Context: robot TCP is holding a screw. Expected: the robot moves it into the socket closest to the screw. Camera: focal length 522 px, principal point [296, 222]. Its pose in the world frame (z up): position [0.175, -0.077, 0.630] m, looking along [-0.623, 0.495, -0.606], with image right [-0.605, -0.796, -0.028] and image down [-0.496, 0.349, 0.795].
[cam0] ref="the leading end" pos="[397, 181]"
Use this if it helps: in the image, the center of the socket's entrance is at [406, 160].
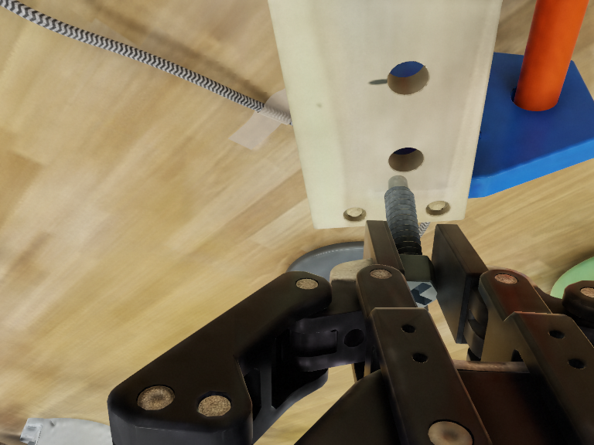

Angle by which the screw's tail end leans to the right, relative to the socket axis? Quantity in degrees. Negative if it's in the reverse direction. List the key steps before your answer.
Leading end at [397, 181]
30 mm back along its center line: [404, 242]
If it were straight, that would be at [405, 245]
The difference has a component of 0.2 px to the left
At about 2.93 px/mm, that's 0.2 / 2.93 = 0.1 mm
Its tail end leans asin(0.1 / 30) = 0° that way
Answer: 0
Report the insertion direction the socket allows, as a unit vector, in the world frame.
[0.00, 0.00, -1.00]
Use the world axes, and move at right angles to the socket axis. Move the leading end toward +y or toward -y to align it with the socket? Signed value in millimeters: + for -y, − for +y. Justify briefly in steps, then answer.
Move to the right ≈ 4.3 mm, along [-0.40, -0.92, 0.00]
Move further from the camera ≈ 3.9 mm, along [-0.92, 0.40, 0.00]
y: 4.3 × -0.92 + 3.9 × 0.4 = -2.4 mm
Answer: 2.4
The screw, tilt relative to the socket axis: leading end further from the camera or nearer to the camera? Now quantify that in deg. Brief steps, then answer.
Leading end at [397, 181]
30 mm back along its center line: [404, 242]
If it were straight, that would be at [405, 245]
The difference has a component of 2.6 px nearer to the camera
At about 1.63 px/mm, that's 2.6 / 1.63 = 1.6 mm
Its tail end leans asin(1.6 / 30) = 3° that way, so its leading end points further from the camera
Answer: further, 3 deg
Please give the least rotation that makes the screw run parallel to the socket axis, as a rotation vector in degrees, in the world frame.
[-1, -3, 0]
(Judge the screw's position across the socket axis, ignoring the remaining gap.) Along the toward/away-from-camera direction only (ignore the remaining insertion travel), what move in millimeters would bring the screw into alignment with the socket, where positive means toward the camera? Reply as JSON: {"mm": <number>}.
{"mm": -3.9}
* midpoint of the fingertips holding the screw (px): [408, 250]
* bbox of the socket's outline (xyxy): [388, 148, 423, 172]
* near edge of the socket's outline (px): [404, 148]
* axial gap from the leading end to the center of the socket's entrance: 13.9 mm
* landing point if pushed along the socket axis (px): [394, 155]
